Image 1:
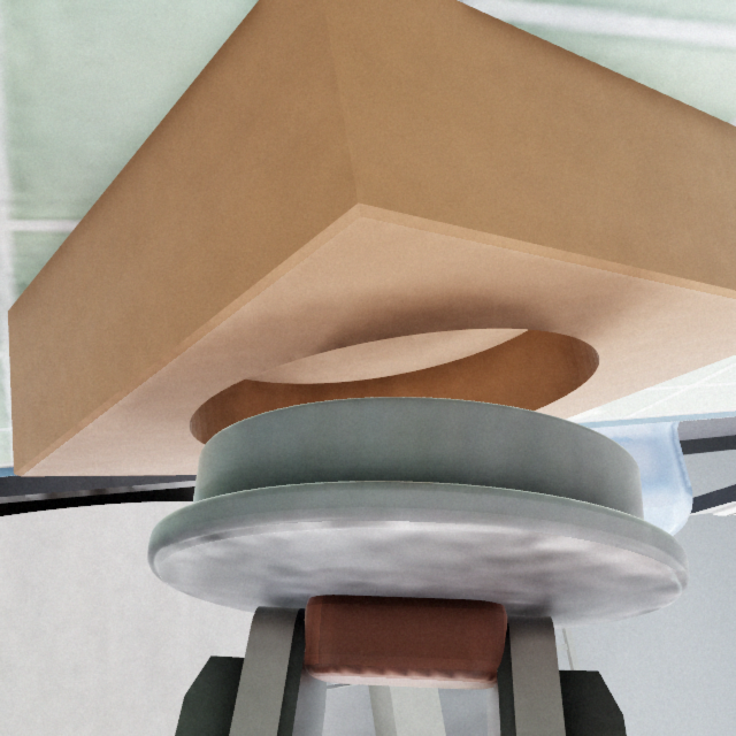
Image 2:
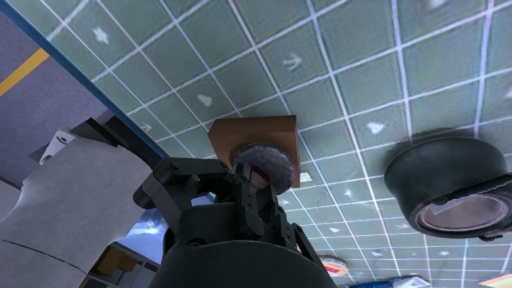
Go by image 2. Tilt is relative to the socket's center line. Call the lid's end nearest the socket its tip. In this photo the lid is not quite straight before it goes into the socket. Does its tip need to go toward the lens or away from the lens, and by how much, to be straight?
Toward the lens, 12°
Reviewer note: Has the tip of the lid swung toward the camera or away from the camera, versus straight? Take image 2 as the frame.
The tip has swung 12° away from the camera.
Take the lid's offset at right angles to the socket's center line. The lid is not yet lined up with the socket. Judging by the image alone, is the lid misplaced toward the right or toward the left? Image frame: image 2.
Toward the right
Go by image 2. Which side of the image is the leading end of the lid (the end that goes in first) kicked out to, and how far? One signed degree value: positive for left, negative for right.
-6°
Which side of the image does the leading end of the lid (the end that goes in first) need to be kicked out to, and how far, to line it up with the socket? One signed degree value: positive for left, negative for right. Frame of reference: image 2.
6°
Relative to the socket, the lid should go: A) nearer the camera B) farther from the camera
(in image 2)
B
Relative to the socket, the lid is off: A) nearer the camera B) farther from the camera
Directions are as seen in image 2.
A
